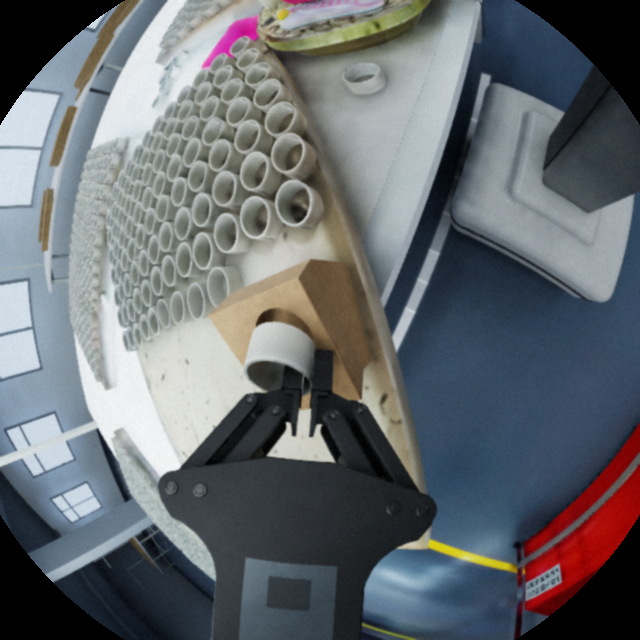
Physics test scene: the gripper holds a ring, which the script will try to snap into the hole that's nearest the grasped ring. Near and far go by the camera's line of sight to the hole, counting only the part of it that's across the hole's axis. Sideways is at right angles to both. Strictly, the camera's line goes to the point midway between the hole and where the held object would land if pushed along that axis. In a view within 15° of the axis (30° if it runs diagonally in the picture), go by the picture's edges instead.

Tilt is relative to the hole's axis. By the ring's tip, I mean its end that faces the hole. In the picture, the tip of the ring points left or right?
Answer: left
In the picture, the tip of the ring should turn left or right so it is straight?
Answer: right
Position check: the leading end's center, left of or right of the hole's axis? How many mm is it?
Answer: Right, 1 mm
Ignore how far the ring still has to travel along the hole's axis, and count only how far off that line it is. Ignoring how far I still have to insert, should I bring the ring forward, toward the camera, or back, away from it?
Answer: I should bring it back.
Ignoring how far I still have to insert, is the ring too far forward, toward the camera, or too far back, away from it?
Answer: It's too far forward.
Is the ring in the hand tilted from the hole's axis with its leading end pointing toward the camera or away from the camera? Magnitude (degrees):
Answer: Toward, 13.9°
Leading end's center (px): (284, 345)
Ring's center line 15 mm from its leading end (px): (279, 375)
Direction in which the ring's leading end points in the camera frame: [0.05, -0.76, 0.65]
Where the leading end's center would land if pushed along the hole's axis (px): (287, 338)
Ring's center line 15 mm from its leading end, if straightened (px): (274, 367)
